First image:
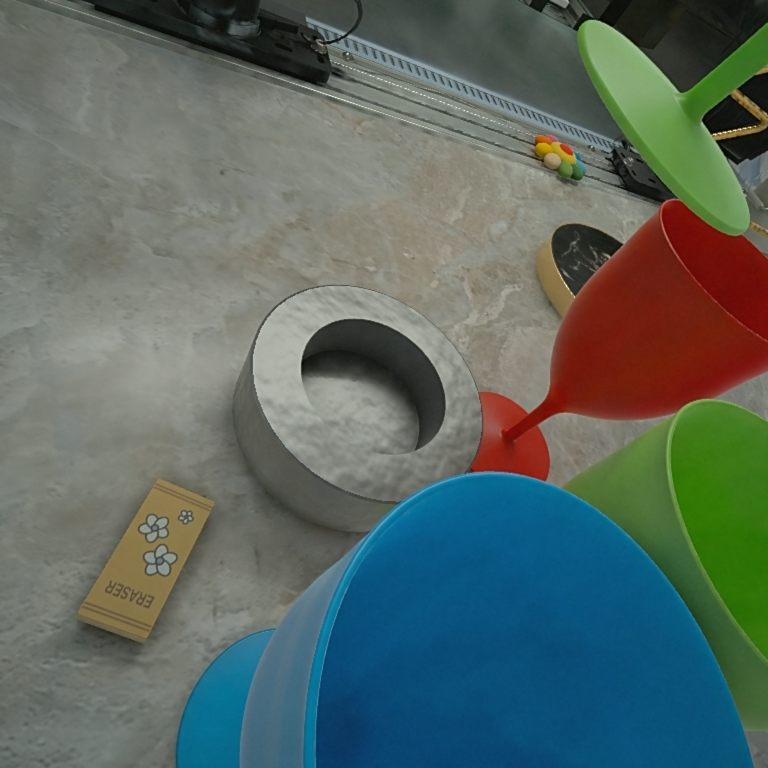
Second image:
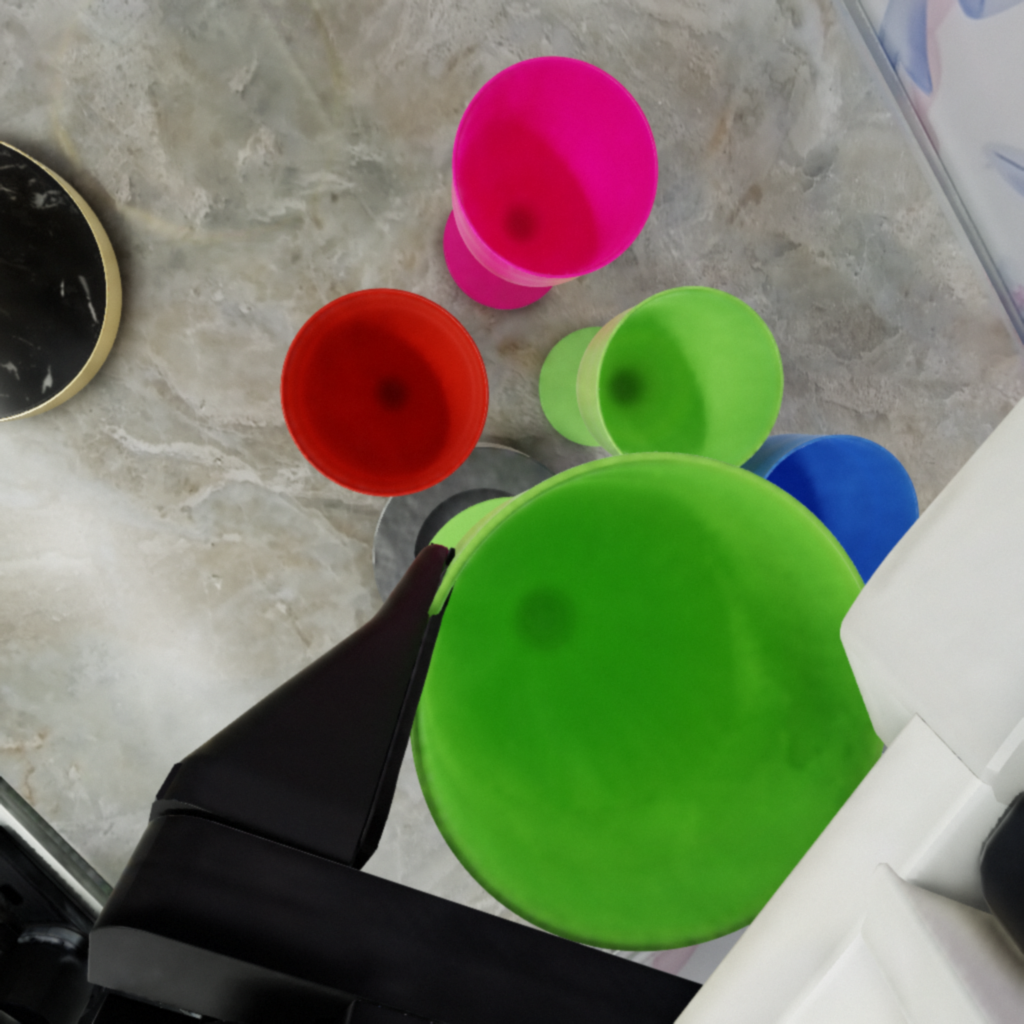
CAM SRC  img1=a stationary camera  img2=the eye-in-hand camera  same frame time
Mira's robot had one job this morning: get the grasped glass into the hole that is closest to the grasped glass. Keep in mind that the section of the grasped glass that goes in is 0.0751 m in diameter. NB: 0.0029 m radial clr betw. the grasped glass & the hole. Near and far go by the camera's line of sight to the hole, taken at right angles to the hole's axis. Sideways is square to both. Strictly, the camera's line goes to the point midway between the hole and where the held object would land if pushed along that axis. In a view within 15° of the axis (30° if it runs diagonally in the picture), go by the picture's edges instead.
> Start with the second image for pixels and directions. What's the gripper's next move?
Swing the grasped glass's back end 9° toward the bottom of the picture, pivoting on its leading end. Shift the grasped glass 4 mm to the right and 20 mm toward the bottom of the picture. Then push it straight in.
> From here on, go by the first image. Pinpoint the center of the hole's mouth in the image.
[377, 382]
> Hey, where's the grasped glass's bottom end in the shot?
[664, 128]
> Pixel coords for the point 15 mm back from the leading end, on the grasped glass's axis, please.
[716, 85]
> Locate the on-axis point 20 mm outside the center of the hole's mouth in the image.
[394, 360]
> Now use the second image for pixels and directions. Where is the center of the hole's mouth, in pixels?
[483, 556]
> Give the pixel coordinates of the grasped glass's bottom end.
[513, 595]
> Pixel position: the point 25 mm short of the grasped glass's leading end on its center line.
[523, 602]
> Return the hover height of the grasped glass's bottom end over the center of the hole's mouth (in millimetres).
159
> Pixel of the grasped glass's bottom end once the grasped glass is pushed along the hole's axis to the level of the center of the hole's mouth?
[476, 522]
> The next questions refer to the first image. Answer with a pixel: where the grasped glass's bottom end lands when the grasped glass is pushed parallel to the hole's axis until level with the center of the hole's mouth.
[412, 398]
